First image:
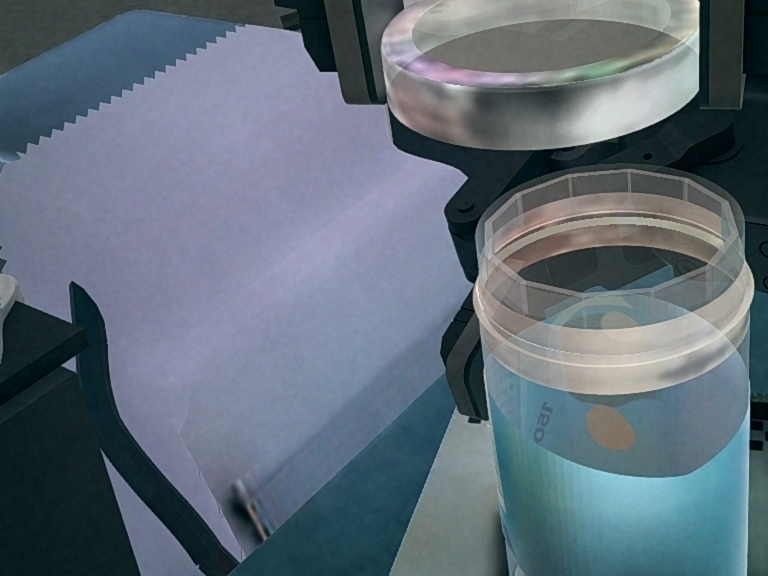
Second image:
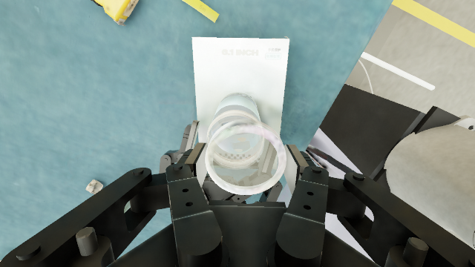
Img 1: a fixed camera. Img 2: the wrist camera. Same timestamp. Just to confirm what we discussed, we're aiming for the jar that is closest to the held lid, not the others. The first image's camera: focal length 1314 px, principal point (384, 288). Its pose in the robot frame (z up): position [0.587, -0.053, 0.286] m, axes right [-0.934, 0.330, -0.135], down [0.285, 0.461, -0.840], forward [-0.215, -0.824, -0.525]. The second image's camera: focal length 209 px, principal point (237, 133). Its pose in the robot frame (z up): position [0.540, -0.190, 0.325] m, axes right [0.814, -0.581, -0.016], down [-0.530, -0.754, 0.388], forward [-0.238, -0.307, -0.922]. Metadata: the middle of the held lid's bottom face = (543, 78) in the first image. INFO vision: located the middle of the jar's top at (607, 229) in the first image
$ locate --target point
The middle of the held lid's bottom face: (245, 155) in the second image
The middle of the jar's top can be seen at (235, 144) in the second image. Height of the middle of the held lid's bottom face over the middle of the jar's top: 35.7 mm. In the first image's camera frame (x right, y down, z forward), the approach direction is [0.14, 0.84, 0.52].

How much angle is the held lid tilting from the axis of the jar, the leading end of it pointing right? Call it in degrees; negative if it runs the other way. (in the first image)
0
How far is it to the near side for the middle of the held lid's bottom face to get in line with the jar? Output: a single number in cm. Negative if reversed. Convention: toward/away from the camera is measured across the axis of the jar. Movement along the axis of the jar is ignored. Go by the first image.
-0.7
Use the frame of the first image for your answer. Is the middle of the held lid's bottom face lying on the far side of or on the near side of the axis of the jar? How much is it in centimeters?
0.7 cm to the near side
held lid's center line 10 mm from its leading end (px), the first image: (539, 25)
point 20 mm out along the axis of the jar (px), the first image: (602, 136)
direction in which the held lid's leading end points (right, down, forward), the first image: [0.13, 0.84, 0.53]
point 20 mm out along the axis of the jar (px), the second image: (234, 154)
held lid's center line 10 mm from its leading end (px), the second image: (245, 162)
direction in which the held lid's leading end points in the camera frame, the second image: [0.02, -0.39, 0.92]
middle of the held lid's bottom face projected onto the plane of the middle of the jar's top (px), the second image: (244, 135)
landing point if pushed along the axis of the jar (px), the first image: (556, 251)
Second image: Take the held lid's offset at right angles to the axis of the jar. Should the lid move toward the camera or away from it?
away
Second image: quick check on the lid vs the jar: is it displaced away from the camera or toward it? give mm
toward the camera, 9 mm
